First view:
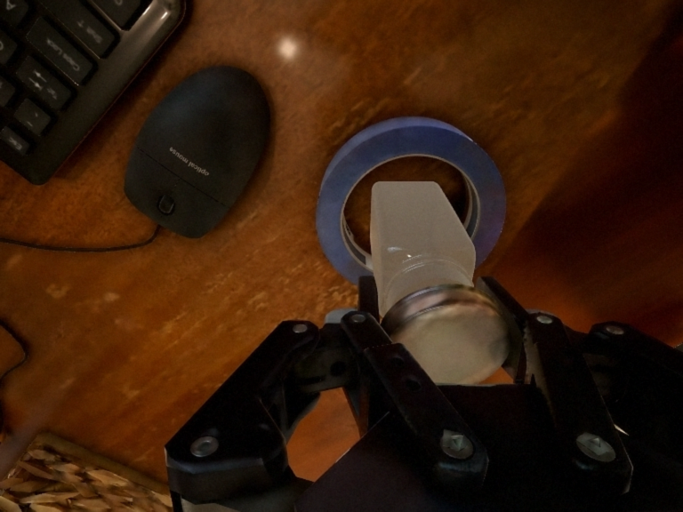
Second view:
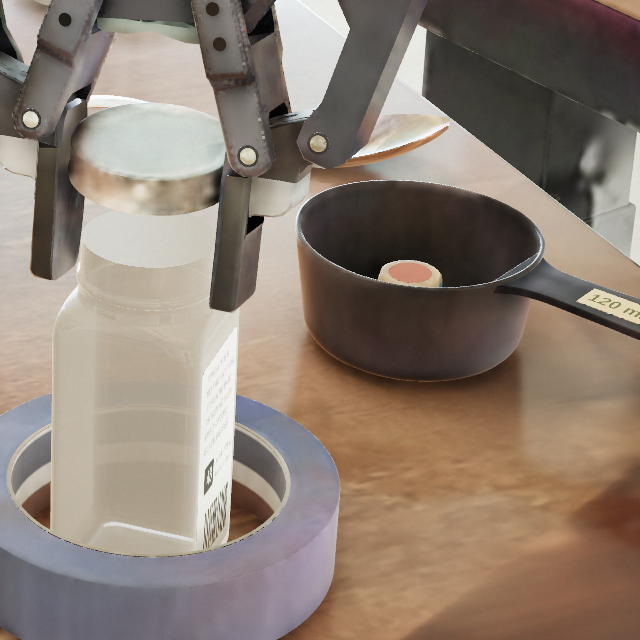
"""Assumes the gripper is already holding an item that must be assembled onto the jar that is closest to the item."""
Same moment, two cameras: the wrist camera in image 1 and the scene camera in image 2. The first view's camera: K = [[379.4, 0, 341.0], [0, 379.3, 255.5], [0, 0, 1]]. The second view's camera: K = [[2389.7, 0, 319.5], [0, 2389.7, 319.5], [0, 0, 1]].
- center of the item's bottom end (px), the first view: x=439, y=331
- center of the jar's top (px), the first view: x=433, y=315
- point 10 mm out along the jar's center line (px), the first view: x=438, y=331
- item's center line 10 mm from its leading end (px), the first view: x=446, y=352
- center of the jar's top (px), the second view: x=149, y=236
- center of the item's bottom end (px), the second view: x=152, y=174
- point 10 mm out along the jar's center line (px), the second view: x=150, y=202
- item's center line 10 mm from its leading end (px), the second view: x=154, y=141
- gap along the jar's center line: 0.0156 m
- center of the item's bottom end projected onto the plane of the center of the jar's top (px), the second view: x=151, y=227
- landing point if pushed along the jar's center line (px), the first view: x=431, y=305
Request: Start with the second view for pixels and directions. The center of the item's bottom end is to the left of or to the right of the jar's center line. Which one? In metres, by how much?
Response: right, 0.0004 m
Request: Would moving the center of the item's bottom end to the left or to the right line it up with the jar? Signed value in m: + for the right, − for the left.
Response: -0.0004
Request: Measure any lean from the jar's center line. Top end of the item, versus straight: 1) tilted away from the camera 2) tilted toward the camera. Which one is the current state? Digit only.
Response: 2
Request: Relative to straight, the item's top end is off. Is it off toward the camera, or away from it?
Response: toward
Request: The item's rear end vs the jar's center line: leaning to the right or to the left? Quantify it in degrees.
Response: right, 1°
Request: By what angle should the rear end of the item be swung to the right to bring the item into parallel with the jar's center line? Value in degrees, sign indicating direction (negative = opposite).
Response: -1
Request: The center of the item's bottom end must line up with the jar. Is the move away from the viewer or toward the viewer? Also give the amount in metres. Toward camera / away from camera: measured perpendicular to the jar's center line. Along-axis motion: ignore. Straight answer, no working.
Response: toward, 0.0054 m
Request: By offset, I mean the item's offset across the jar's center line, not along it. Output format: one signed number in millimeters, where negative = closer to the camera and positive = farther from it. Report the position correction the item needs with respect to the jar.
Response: -5.4
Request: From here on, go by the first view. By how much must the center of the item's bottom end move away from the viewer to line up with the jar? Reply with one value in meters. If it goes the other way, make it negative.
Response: 0.0054
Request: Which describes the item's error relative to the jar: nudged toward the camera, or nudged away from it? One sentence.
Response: It's nudged toward the camera.
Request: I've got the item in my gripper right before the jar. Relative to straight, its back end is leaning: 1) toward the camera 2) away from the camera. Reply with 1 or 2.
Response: 2
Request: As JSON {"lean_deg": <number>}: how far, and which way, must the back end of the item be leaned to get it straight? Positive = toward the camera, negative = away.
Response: {"lean_deg": 4}
